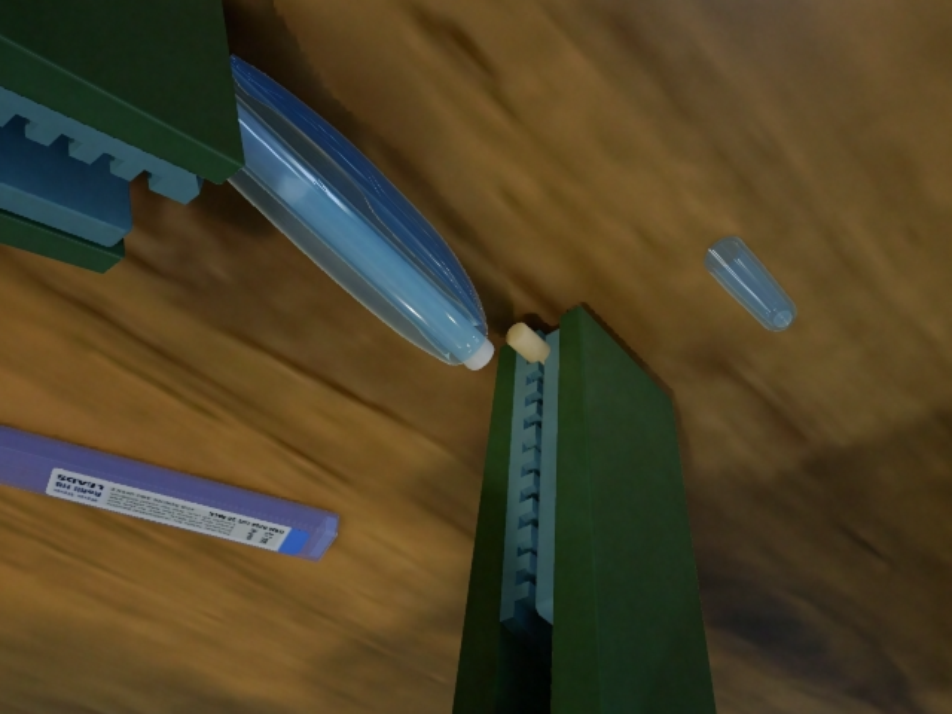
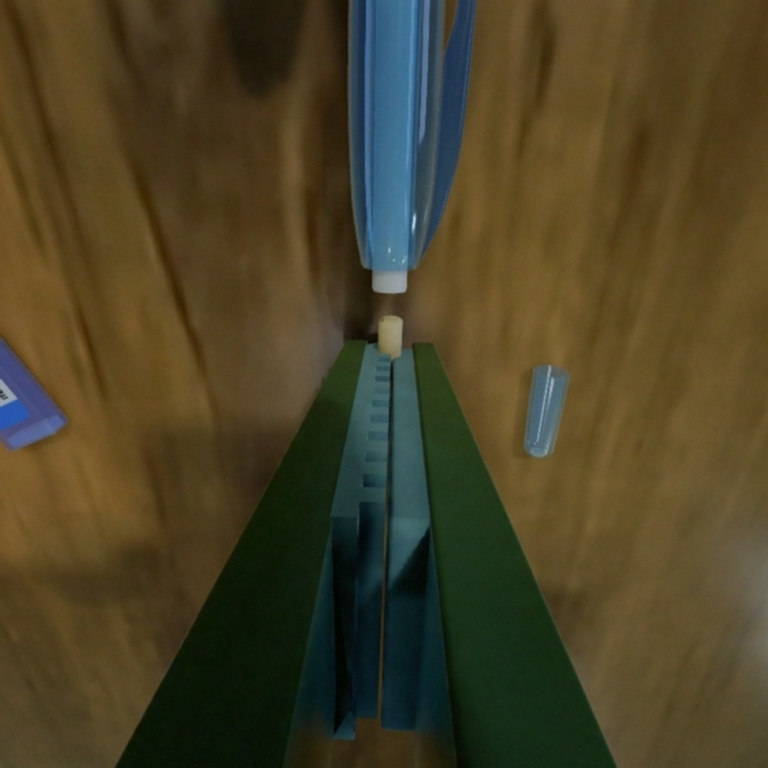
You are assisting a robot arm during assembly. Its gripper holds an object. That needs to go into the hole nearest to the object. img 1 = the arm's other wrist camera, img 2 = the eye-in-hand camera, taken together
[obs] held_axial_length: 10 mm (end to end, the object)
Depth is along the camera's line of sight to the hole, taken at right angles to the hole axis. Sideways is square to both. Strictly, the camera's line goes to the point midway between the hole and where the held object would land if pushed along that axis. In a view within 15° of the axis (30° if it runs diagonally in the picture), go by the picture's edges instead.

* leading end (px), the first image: (514, 332)
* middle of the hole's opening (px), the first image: (481, 357)
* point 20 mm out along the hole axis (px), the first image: (575, 442)
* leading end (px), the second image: (390, 318)
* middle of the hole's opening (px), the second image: (389, 290)
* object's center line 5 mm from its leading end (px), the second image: (389, 350)
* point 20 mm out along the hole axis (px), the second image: (386, 434)
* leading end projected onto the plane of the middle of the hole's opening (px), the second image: (391, 279)
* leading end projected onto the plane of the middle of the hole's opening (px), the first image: (487, 306)
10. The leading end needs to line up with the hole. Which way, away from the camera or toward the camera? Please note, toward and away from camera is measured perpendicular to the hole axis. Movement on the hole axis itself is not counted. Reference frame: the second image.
toward
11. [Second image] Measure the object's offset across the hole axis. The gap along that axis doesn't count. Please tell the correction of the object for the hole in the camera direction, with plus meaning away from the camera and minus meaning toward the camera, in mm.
-9.5 mm
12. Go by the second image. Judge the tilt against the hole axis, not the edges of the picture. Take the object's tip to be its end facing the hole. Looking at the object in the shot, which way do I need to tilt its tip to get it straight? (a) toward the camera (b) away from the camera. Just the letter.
b
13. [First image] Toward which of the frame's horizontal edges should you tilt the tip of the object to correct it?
Toward the top edge
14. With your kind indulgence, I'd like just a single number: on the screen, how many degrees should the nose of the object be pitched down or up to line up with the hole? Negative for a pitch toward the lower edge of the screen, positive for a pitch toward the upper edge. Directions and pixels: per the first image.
+2.4°
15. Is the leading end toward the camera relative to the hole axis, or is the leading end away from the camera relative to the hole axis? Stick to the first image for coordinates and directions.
away
